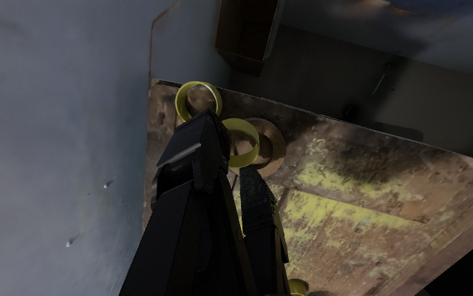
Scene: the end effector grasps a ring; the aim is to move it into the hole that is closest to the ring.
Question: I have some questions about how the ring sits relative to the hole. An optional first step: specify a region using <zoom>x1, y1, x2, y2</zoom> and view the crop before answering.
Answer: <zoom>160, 60, 320, 220</zoom>
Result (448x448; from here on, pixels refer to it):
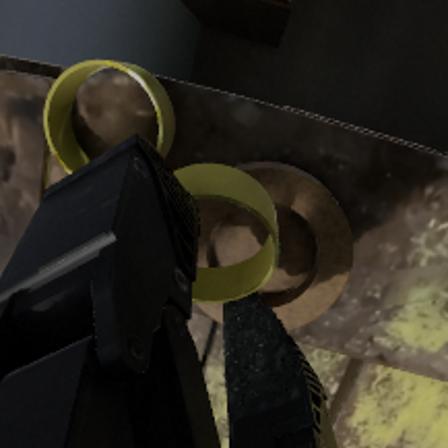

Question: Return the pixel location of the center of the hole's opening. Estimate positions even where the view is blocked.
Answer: [262, 257]

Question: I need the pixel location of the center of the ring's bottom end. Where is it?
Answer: [211, 221]

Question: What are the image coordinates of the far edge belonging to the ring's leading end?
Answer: [206, 269]

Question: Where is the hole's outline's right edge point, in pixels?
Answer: [320, 265]

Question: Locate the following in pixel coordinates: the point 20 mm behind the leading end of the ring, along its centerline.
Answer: [208, 254]

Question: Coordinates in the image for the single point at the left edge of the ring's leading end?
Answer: [145, 216]

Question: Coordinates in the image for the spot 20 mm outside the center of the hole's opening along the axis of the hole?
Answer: [263, 275]

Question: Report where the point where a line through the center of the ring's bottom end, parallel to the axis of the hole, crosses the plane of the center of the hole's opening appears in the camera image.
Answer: [216, 206]

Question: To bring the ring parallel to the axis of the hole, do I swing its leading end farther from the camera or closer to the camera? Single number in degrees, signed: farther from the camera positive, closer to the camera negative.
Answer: 19

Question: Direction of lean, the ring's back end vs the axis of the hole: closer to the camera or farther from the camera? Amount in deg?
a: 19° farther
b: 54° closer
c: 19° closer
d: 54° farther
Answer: a

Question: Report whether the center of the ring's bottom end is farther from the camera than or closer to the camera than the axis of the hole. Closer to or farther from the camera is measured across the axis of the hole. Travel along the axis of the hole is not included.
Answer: closer

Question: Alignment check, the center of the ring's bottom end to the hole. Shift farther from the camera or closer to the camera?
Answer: farther
